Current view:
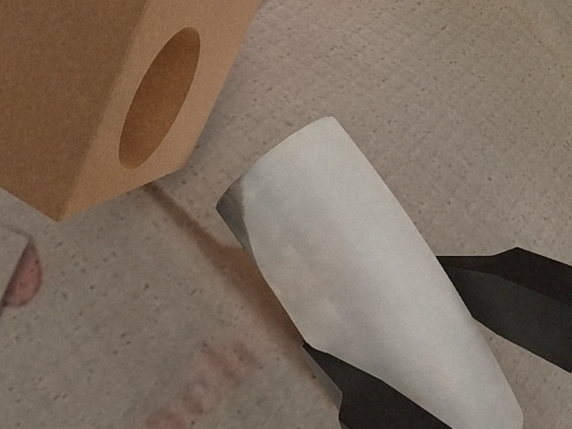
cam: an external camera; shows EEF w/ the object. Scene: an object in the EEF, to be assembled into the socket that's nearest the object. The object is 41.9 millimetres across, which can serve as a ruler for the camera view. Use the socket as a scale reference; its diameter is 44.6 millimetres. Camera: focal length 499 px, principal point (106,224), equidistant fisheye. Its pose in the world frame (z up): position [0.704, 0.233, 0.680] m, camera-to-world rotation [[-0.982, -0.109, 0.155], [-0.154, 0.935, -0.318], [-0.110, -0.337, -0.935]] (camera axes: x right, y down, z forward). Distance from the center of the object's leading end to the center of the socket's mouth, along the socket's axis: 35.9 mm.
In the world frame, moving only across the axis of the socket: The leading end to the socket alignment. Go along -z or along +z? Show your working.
Move toward the bottom of the picture ≈ -1.5 mm, along [0.36, 0.79, -0.49]
Move to the far side ≈ -5.7 mm, along [-0.21, -0.45, -0.87]
z: -1.5 × -0.49 + -5.7 × -0.87 = 5.7 mm
Answer: +z

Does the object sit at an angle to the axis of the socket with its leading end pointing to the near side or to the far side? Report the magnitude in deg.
9 deg to the far side

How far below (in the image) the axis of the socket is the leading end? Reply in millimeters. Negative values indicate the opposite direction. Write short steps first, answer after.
Leading end at (276,165), socket at (162,100)
Gap along the axis ≈ 35.9 mm
Pushed straight in, it lands at (165,107)
Its miss has a component of 5.1 px toward the bottom of the picture
Scale that way ≈ 3.47 px/mm
Offset = 5.1 / 3.47 = 1.5 mm
Answer: +1.5

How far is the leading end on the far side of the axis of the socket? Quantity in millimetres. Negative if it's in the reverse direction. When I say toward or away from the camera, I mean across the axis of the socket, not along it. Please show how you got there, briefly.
Leading end at (276,165), socket at (162,100)
Gap along the axis ≈ 35.9 mm
Pushed straight in, it lands at (165,107)
Its miss has a component of 5.7 px to the far side
Scale that way ≈ 1.01 px/mm
Offset = 5.7 / 1.01 = 5.6 mm
Answer: +5.6

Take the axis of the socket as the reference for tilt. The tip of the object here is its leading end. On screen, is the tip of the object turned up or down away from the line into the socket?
up

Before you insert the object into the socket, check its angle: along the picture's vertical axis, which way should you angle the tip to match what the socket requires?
Down

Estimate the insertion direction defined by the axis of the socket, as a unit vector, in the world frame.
[0.91, -0.42, 0.00]

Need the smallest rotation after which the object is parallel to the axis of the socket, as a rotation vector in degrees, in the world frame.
[2, 4, 25]

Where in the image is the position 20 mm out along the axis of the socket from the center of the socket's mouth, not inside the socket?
(226,132)

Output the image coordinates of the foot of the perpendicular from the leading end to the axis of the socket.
(278,159)

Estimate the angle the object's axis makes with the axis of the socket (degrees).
25
